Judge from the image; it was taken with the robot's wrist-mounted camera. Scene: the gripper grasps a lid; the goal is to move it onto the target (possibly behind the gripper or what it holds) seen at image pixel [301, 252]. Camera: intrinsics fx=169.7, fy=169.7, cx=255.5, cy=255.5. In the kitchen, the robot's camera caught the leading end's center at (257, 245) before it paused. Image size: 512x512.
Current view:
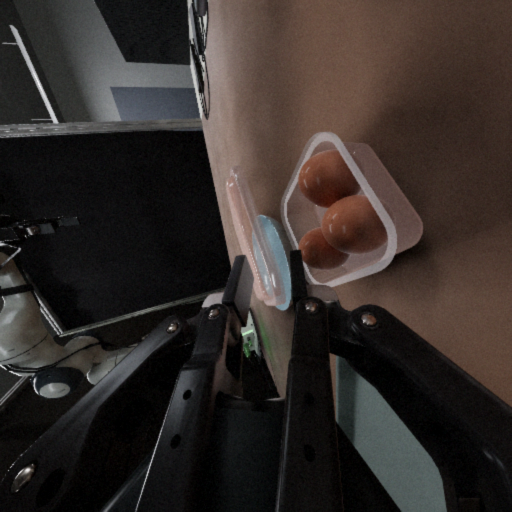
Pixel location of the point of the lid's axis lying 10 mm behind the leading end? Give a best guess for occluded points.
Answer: (246, 248)

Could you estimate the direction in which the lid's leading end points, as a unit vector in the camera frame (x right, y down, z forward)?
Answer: [0.95, -0.29, 0.11]

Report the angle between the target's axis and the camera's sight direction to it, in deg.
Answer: 61

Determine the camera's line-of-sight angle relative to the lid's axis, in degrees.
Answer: 82

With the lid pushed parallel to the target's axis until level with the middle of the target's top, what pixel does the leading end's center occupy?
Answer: (293, 237)

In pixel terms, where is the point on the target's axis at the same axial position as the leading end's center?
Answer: (263, 261)

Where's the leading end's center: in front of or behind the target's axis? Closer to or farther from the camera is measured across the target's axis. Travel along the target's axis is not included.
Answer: Behind

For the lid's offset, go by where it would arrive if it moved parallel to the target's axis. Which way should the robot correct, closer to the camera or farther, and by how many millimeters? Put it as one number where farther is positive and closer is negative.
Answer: -8 mm

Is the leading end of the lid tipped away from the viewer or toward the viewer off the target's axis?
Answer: Toward

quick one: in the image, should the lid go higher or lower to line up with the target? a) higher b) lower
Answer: b

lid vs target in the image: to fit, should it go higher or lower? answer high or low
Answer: low

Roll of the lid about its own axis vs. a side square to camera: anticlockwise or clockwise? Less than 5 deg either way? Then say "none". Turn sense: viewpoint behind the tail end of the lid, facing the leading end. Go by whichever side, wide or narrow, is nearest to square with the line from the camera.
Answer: Anticlockwise

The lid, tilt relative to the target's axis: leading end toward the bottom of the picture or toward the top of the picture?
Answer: Up
